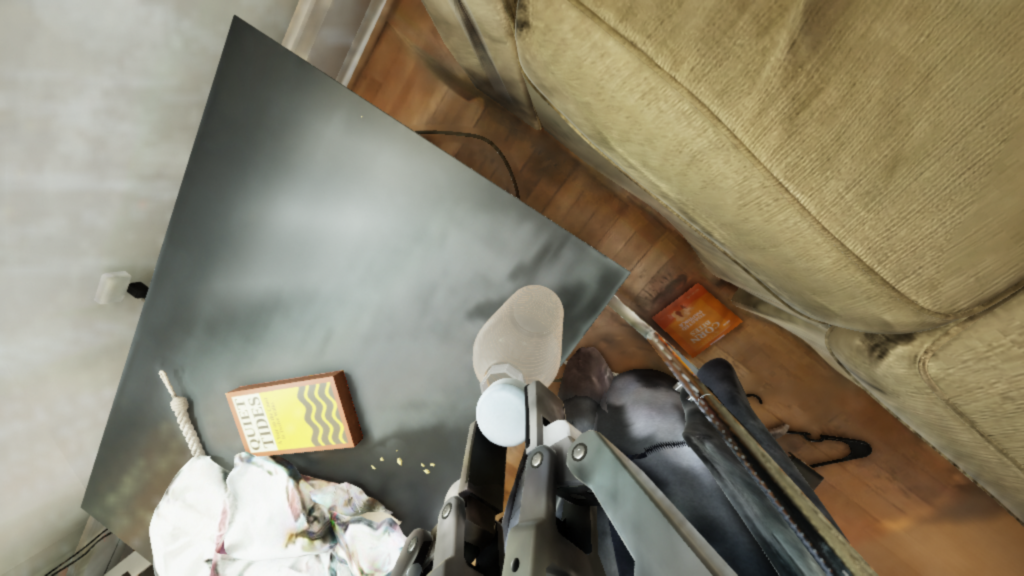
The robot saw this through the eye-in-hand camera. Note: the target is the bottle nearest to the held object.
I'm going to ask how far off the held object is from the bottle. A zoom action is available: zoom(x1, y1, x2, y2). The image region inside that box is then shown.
zoom(440, 340, 570, 470)
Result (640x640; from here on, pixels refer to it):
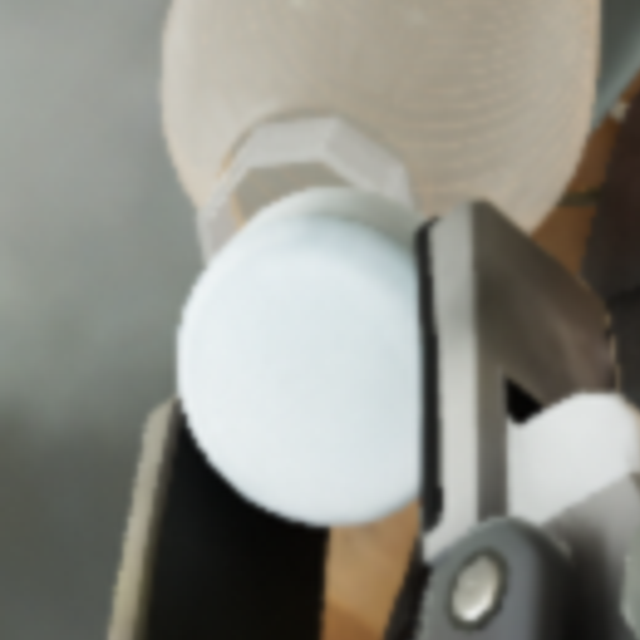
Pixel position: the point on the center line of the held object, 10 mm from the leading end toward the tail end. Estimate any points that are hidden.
(326, 363)
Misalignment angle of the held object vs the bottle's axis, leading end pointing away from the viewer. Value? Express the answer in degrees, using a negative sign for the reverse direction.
11
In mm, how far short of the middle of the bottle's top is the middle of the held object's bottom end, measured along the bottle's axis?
10.9 mm
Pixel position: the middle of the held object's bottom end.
(345, 329)
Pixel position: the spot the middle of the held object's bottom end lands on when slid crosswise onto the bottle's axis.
(279, 299)
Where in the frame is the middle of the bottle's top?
(300, 249)
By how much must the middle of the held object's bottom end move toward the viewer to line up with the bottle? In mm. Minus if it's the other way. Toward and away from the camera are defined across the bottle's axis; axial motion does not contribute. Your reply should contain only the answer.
0.2
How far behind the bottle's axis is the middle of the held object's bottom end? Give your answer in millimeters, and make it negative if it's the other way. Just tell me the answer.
0.2
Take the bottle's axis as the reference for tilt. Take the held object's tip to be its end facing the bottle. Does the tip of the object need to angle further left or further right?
Further left
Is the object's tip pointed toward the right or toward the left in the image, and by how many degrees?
Toward the right, 4°
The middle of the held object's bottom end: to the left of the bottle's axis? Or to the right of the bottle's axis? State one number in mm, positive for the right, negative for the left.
7.6
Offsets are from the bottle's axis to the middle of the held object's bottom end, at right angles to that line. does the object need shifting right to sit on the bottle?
no
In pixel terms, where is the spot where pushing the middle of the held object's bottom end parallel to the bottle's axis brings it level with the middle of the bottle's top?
(363, 277)
